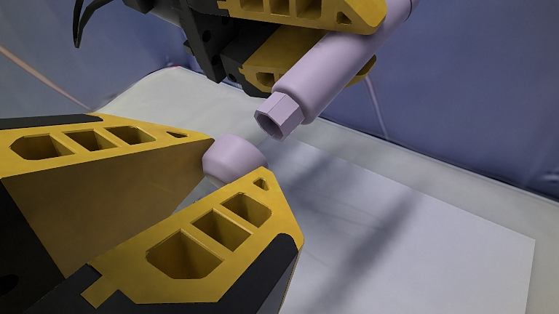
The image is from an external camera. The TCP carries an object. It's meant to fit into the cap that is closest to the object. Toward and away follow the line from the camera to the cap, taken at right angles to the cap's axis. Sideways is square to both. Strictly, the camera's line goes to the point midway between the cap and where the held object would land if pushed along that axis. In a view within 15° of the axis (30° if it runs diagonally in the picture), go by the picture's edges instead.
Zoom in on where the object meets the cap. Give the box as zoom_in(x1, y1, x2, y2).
zoom_in(180, 30, 390, 240)
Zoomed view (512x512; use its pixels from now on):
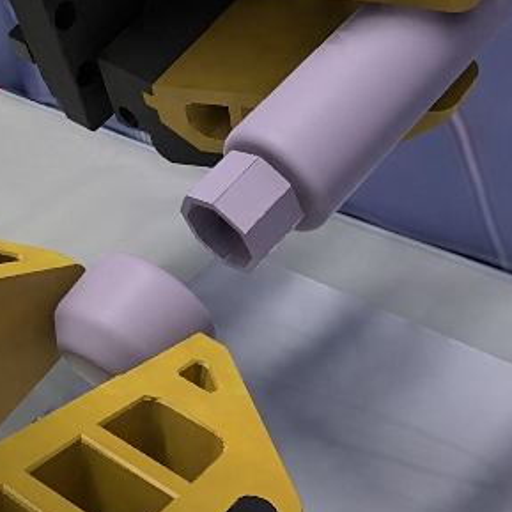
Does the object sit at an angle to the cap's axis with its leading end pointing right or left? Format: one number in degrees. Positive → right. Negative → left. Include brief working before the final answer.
Leading end at (218, 236)
50 mm back along its center line: (396, 52)
If it were straight, that would be at (367, 42)
The difference has a component of 29.6 px right
At about 5.46 px/mm, that's 29.6 / 5.46 = 5.4 mm
Its back end leans asin(5.4 / 50) = 6° that way, so its leading end points left
=> -6
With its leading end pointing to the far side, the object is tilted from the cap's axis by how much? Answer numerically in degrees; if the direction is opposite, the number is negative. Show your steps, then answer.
Leading end at (218, 236)
50 mm back along its center line: (396, 52)
If it were straight, that would be at (367, 42)
The difference has a component of 12.7 px to the near side
At about 4.05 px/mm, that's 12.7 / 4.05 = 3.1 mm
Its back end leans asin(3.1 / 50) = 4° that way, so its leading end points to the far side
=> 4
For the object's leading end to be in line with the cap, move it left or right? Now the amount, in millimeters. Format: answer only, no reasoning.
left, 1.4 mm
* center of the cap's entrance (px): (161, 296)
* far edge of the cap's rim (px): (150, 311)
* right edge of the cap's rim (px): (210, 333)
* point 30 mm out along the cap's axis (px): (266, 159)
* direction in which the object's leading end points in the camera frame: [-0.64, 0.70, -0.32]
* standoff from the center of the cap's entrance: 14.7 mm
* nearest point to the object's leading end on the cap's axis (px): (215, 226)
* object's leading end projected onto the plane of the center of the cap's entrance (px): (165, 305)
